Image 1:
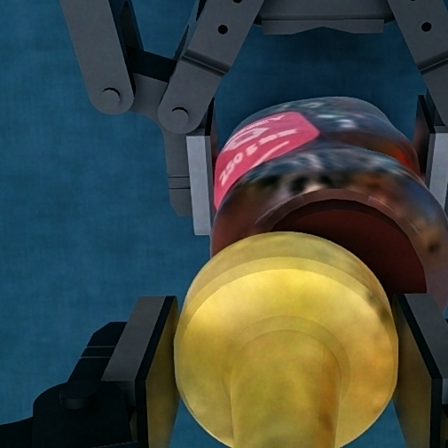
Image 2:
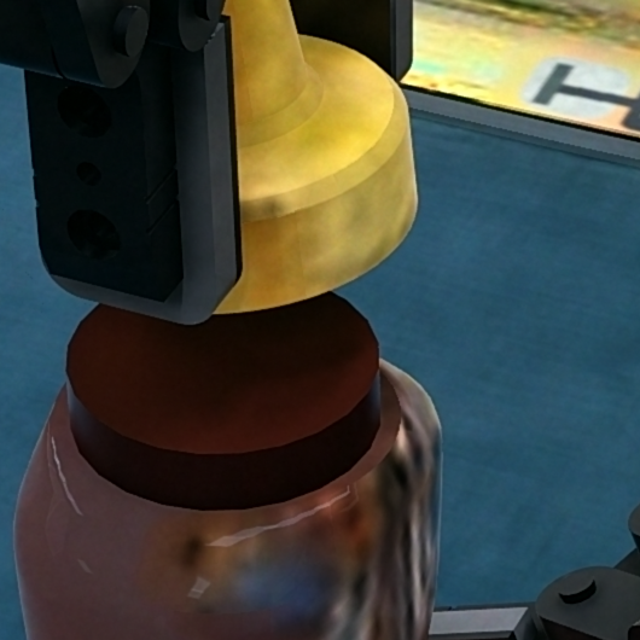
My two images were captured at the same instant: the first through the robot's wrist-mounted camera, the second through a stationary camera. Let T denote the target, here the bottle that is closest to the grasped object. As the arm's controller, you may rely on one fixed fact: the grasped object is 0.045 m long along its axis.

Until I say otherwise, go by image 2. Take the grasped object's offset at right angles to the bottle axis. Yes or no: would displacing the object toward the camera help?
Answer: Yes
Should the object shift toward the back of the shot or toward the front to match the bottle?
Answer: Toward the front
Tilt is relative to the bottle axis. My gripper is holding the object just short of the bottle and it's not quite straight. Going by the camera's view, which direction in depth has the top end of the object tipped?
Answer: Away from the camera
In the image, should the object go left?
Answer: Yes
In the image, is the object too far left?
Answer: No
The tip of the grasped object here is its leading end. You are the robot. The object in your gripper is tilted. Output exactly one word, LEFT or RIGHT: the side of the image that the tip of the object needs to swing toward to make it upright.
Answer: LEFT
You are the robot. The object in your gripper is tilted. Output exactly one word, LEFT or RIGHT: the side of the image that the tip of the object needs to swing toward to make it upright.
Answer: LEFT
